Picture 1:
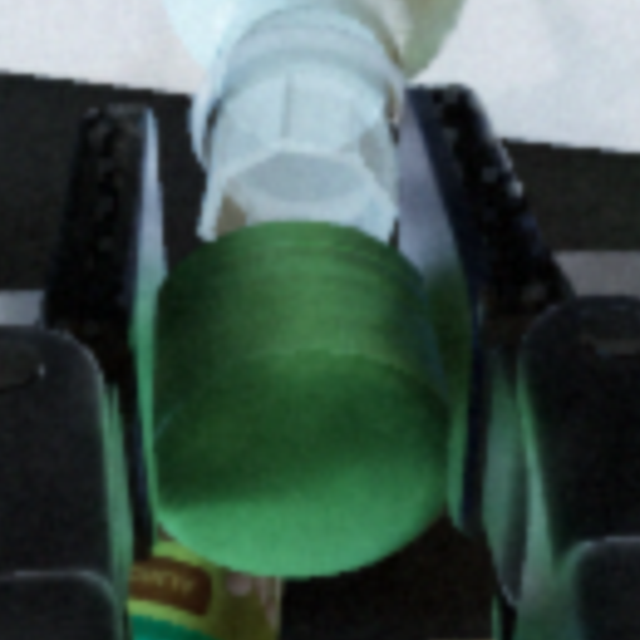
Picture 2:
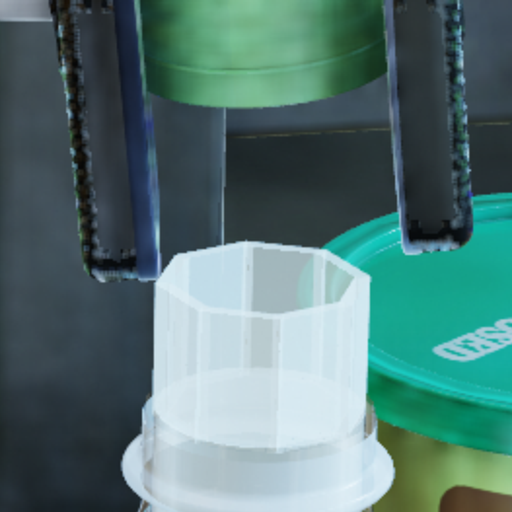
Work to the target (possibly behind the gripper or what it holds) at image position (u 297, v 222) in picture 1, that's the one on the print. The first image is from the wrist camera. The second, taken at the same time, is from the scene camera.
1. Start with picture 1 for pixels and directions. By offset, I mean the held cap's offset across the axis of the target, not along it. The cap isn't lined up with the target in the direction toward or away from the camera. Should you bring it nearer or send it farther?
Farther

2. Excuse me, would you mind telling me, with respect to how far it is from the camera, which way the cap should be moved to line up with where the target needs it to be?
Farther from the camera

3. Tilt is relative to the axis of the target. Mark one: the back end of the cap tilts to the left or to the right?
right

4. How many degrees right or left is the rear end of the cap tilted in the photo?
5° right.

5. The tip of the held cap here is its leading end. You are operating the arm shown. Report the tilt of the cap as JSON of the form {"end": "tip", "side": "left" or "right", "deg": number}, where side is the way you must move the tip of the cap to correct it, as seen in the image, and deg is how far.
{"end": "tip", "side": "right", "deg": 5}
